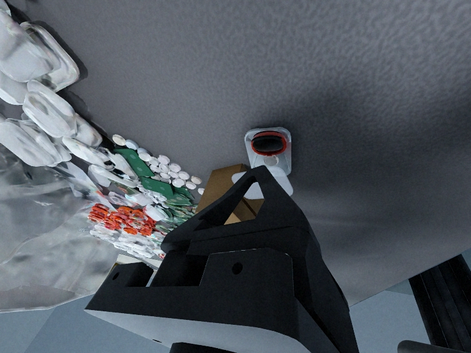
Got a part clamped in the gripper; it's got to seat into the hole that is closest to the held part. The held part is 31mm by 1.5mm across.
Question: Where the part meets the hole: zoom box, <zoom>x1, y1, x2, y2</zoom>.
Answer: <zoom>200, 120, 320, 240</zoom>
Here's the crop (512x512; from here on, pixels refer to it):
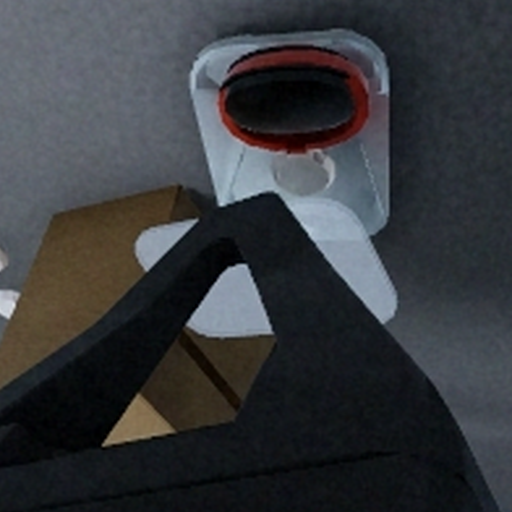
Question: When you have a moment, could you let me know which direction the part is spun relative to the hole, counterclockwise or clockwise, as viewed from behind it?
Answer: Clockwise
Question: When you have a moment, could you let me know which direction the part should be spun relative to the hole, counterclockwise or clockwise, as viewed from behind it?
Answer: Counterclockwise
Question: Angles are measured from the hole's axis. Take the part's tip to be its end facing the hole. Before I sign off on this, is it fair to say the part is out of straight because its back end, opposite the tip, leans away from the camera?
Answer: No
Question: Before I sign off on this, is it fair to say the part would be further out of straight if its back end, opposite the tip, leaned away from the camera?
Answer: No
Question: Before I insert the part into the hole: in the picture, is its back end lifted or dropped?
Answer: Dropped
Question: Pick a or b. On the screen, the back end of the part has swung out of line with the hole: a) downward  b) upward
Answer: a
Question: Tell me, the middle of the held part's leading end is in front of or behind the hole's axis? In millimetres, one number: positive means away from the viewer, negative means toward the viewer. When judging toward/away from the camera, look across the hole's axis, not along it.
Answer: -20.5
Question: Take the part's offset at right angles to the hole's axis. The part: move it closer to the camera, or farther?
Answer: Farther
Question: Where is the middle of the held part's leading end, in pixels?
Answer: (161, 288)
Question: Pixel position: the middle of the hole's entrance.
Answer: (213, 374)
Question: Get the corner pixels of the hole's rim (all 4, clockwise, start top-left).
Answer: (181, 326), (244, 403), (241, 418), (177, 341)
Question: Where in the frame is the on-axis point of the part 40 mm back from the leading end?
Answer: (339, 265)
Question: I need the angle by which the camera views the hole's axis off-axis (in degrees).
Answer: 63°
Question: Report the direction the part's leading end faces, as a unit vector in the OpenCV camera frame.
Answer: [-0.79, 0.14, 0.60]
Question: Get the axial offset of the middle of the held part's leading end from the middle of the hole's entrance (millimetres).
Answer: 1.1 mm
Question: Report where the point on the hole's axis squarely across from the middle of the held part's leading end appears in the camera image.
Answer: (217, 374)
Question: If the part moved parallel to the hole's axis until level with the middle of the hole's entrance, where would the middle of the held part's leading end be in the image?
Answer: (157, 289)
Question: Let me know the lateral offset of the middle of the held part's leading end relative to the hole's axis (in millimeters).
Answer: 28.7 mm
